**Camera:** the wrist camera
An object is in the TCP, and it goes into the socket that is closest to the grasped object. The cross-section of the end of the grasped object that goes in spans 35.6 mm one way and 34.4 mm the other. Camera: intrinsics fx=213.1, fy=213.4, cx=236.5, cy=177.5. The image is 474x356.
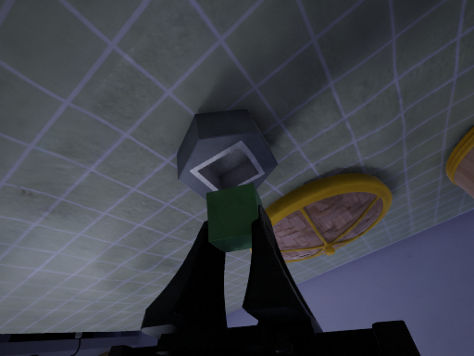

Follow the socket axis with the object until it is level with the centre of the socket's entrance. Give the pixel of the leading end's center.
(231, 179)

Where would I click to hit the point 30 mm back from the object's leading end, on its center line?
(239, 235)

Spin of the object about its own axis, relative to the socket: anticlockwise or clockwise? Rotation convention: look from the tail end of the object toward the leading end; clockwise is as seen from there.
Clockwise

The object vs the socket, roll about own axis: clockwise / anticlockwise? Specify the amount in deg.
Clockwise, 11°

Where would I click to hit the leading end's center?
(236, 197)

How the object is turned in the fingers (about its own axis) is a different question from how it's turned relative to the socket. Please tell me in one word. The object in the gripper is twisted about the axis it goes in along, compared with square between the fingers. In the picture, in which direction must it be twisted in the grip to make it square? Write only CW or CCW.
CCW

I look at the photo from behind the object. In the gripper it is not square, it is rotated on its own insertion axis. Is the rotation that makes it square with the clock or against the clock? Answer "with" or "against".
against

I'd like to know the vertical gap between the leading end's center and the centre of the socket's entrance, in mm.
19.0 mm

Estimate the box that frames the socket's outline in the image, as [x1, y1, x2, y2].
[197, 145, 260, 193]

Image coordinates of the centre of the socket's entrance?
(230, 172)

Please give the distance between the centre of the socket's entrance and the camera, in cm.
17.0 cm

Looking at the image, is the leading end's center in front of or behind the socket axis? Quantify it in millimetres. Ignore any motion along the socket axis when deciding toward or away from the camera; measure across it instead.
Behind, 8.7 mm

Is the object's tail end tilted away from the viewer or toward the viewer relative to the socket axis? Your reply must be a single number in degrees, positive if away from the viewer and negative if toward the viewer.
9

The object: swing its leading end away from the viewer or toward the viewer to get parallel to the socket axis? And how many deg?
Away, 9°

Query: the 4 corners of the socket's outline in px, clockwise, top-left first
(197, 171), (239, 145), (260, 173), (222, 193)

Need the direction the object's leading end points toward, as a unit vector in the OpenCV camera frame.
[-0.09, -0.84, 0.54]

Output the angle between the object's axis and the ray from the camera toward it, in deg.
63°

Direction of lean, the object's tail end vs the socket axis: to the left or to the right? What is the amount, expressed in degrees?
Left, 9°

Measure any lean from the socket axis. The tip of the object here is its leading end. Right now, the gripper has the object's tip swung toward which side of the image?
Right

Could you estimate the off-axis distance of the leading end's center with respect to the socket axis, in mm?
8.8 mm
